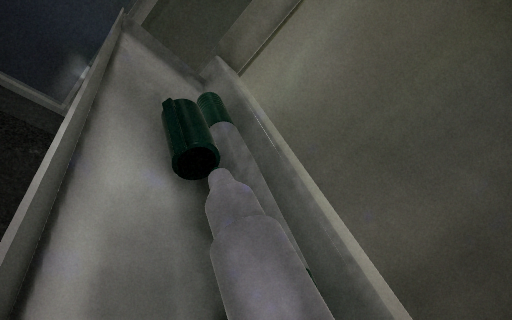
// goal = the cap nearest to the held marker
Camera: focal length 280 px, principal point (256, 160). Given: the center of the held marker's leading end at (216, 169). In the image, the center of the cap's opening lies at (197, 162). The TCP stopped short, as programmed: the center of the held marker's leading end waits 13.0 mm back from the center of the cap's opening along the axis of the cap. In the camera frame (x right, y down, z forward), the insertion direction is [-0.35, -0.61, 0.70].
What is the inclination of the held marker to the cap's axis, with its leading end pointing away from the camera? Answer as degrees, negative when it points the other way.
6
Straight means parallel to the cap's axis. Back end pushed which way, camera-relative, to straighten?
Away from the camera.
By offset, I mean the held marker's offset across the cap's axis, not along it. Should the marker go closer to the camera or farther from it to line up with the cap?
Farther
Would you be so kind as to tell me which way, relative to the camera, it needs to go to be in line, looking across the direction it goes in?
Away from the camera
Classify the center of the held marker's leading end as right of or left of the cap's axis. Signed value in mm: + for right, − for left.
5.0
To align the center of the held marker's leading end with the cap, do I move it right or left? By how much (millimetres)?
5.0 mm left
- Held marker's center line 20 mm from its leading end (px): (234, 213)
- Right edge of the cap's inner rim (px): (215, 156)
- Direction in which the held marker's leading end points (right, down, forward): [-0.35, -0.53, 0.77]
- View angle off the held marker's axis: 37 degrees
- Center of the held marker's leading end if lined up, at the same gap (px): (205, 187)
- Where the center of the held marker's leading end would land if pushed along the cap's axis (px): (206, 145)
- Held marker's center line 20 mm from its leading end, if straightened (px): (235, 218)
